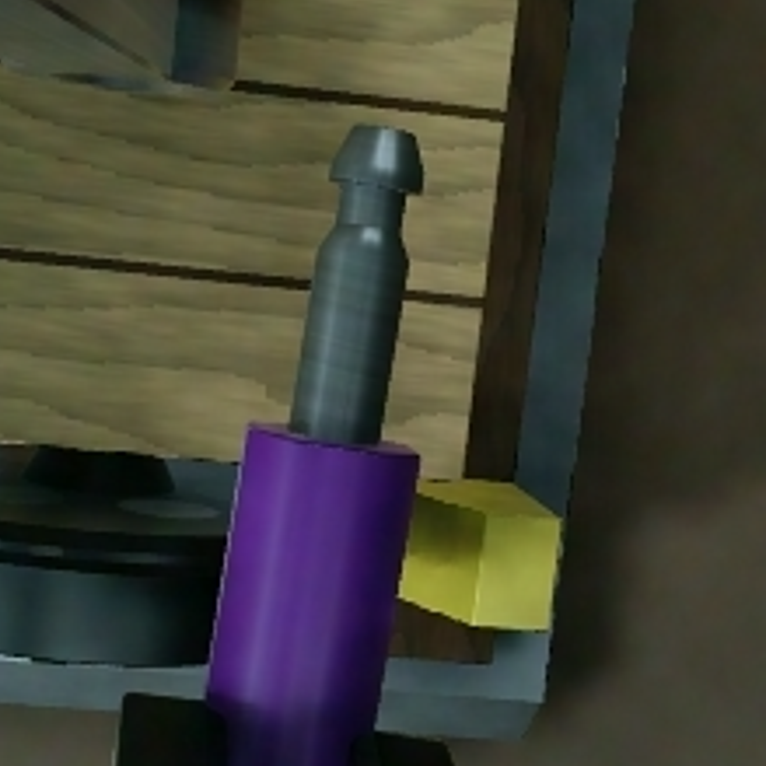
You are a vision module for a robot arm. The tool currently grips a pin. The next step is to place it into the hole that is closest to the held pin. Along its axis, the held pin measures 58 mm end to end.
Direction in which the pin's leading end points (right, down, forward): [0.16, -0.98, -0.11]
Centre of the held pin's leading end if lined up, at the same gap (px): x=113, y=100
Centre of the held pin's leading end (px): x=384, y=129
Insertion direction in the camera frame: [0.10, -0.98, -0.16]
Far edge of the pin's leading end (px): x=380, y=132
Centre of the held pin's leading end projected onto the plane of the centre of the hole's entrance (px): x=386, y=110
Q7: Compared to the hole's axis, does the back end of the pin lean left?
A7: Yes
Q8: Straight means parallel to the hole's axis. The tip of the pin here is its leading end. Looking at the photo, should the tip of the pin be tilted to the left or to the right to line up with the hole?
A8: To the left.
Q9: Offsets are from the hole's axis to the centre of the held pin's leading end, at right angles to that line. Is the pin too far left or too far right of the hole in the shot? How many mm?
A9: Right, 17.1 mm
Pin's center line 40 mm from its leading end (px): x=283, y=740
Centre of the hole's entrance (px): x=115, y=81
